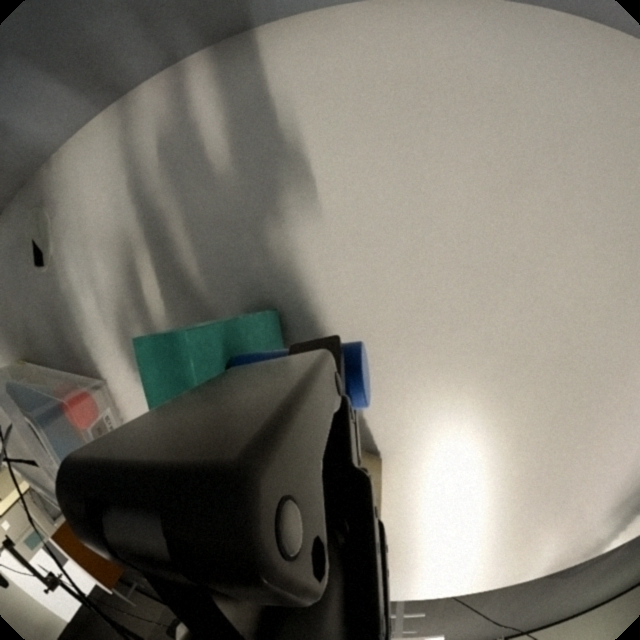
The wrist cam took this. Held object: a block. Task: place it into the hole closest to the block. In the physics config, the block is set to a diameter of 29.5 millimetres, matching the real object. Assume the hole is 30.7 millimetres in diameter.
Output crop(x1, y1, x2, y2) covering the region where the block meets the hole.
crop(180, 300, 400, 520)
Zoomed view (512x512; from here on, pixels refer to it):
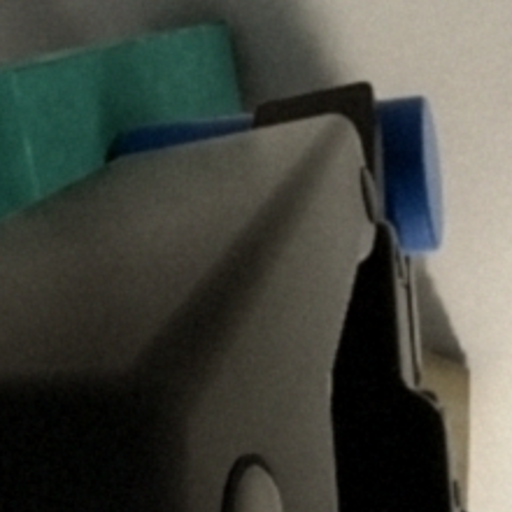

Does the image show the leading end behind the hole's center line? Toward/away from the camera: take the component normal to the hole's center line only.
no

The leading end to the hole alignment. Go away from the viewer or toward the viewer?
away
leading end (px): [146, 195]
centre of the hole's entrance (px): [140, 195]
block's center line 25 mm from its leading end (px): [256, 188]
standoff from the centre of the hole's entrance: 3 mm
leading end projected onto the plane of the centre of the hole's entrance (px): [135, 195]
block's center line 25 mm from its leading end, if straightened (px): [256, 188]
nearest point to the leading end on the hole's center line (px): [151, 195]
